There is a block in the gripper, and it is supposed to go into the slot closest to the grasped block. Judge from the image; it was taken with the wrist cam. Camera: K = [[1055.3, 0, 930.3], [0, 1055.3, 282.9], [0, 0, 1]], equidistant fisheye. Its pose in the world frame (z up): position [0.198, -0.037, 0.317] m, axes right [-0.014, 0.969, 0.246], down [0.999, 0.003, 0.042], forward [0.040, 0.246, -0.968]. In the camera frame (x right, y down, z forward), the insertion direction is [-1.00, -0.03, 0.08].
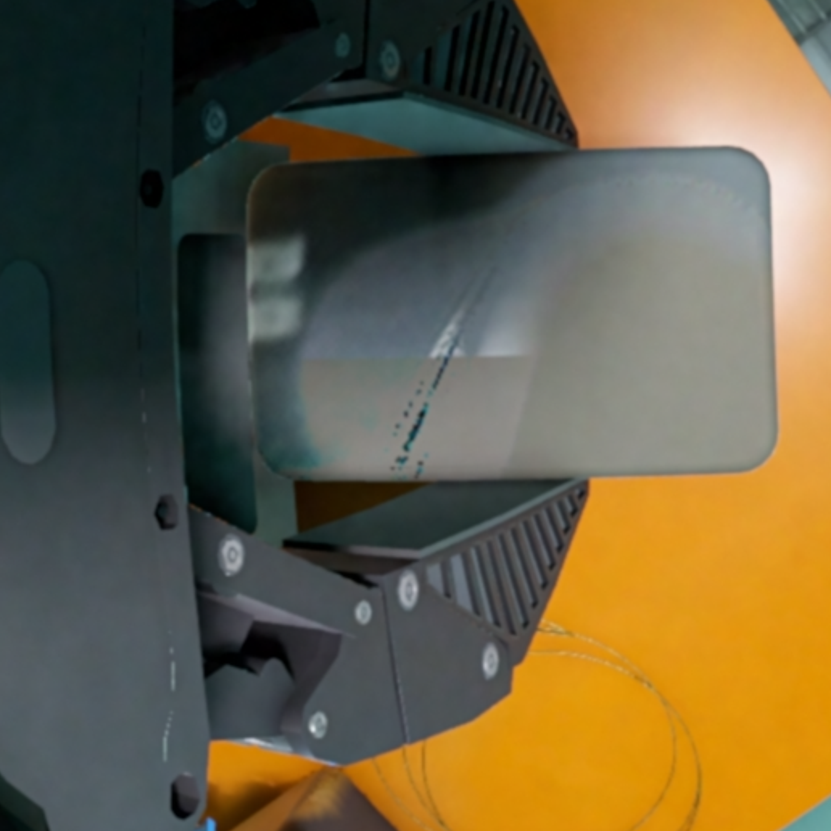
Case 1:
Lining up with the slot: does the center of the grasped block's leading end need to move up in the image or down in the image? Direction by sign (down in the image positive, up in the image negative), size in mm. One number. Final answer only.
15.3

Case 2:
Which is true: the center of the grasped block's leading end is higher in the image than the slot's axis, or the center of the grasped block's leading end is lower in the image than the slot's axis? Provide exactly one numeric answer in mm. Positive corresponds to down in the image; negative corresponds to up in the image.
-15.3

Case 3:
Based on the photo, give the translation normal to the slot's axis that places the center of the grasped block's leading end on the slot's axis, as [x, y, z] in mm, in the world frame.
[15.3, -0.6, 0.9]

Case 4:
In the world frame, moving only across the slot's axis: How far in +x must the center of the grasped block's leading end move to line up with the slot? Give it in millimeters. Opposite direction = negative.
15.3

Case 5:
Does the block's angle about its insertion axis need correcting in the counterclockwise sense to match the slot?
Yes.

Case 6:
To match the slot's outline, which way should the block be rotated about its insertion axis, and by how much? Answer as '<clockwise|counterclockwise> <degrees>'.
counterclockwise 3

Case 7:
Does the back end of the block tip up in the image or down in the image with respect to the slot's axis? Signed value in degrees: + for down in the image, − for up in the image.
-5

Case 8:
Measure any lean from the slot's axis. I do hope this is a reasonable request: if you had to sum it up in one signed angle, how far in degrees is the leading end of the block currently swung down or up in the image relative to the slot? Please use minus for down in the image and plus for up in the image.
-5°

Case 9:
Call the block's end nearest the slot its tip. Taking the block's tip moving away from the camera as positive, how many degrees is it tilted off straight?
-15°

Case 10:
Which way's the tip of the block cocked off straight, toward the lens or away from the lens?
Toward

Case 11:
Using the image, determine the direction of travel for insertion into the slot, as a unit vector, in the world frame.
[-0.02, -0.95, -0.32]

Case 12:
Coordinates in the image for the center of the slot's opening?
[215, 392]

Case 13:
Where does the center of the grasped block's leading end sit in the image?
[262, 321]

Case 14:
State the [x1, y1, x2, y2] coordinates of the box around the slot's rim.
[177, 233, 258, 558]

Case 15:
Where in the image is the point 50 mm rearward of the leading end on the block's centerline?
[492, 316]

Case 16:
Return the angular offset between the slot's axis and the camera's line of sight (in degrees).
47°

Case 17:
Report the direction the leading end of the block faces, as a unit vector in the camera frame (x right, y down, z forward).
[-0.98, 0.03, -0.19]

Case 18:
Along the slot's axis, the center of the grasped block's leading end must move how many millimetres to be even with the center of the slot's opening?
13.4 mm

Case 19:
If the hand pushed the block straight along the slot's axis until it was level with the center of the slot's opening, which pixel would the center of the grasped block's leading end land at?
[216, 318]

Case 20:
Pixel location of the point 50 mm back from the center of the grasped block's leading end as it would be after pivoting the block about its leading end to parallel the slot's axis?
[467, 334]

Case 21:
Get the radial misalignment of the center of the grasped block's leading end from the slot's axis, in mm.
15.3 mm
